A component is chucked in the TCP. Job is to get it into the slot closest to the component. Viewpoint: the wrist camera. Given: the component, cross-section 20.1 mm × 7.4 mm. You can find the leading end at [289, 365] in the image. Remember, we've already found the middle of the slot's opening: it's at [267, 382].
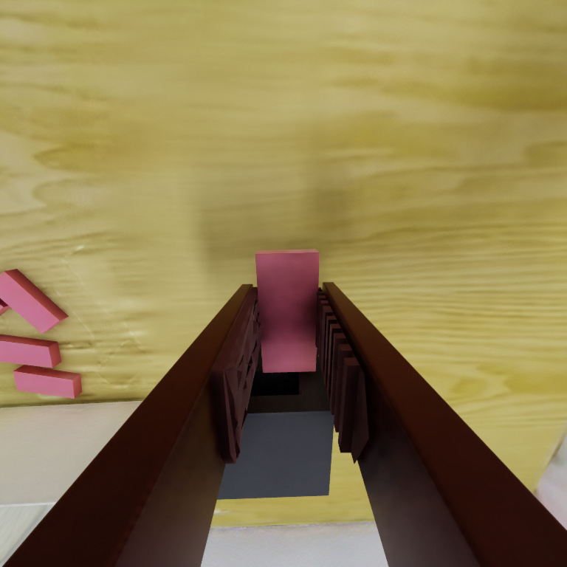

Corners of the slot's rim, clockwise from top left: [236, 371], [299, 370], [302, 394], [230, 396]
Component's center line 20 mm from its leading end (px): [288, 320]
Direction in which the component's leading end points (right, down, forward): [0.02, 0.95, 0.31]
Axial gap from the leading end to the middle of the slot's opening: 2 mm
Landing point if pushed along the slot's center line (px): [289, 370]
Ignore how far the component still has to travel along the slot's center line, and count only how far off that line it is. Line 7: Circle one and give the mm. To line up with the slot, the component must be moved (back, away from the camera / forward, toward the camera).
Forward, toward the camera, 6 mm
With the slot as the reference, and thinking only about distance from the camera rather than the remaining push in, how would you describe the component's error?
Further from the camera than the target
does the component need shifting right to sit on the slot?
no
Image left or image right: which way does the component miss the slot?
Image right
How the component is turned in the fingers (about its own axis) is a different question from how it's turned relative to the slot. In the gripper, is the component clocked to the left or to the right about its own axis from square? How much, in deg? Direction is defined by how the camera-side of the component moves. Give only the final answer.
Right, 1.3 deg
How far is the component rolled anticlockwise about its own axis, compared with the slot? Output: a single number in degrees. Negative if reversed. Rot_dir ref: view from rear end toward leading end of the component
-0.4
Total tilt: 0.1 deg
